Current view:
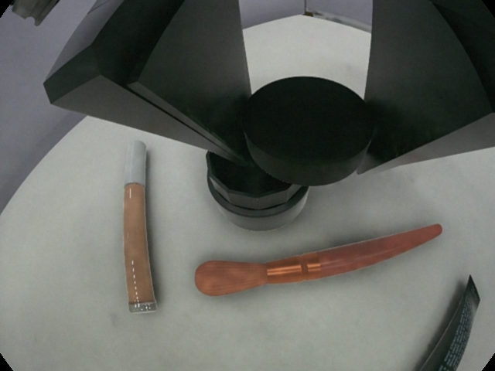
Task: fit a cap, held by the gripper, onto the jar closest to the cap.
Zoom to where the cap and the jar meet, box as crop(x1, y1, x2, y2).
crop(210, 30, 480, 300)
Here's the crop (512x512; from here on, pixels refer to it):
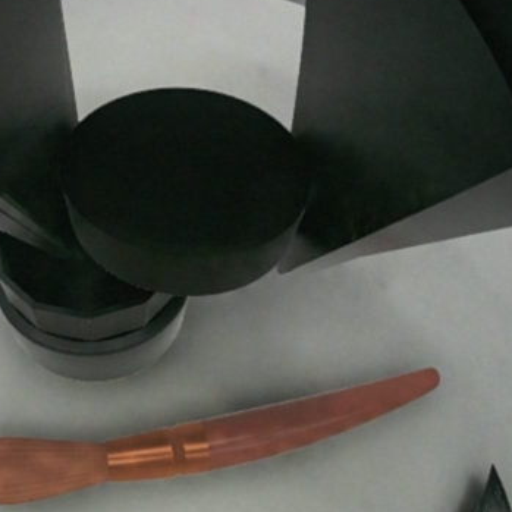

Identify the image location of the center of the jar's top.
(87, 230)

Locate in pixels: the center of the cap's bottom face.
(183, 197)

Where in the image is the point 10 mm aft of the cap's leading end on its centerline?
(185, 161)

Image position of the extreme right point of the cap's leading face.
(291, 200)

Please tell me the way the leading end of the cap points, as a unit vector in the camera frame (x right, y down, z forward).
[0.18, 0.50, 0.85]

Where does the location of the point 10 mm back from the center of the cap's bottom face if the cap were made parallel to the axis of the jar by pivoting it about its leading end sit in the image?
(188, 160)

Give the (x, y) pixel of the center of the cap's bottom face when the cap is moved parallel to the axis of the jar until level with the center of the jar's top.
(181, 212)

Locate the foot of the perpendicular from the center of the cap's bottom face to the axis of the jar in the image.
(85, 216)

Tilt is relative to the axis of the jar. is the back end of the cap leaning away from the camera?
no

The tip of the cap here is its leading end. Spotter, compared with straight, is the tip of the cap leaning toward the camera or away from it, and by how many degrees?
Away from the camera, 2°

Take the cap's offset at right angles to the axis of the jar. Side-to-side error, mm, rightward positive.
19.8 mm

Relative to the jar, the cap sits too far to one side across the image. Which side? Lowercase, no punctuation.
right

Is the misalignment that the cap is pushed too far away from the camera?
Yes
